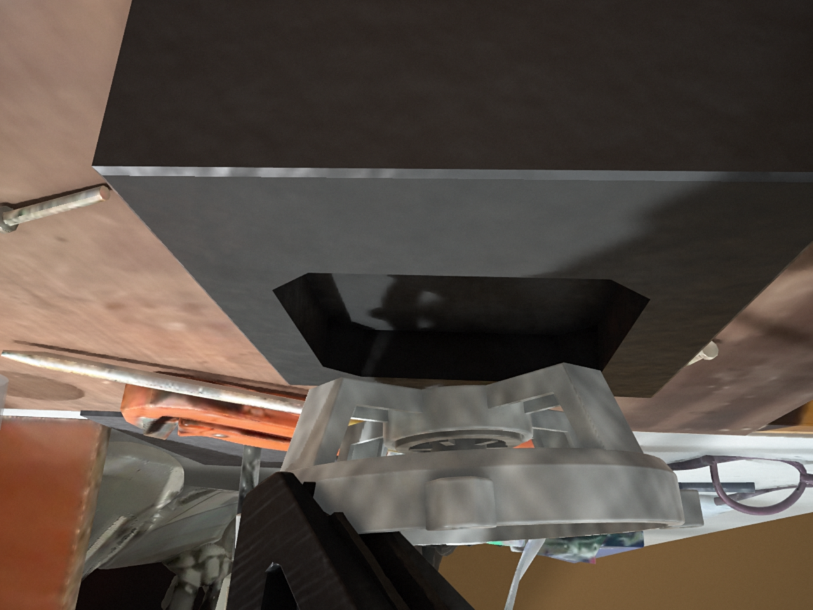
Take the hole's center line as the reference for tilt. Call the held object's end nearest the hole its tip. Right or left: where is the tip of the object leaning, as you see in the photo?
left
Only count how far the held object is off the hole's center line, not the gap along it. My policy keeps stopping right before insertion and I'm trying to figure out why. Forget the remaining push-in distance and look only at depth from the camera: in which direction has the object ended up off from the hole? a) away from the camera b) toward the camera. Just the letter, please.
a
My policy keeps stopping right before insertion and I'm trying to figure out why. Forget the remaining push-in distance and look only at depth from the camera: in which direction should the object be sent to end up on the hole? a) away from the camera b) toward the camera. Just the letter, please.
b
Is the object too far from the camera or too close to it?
Too far from the camera, by 13 mm.
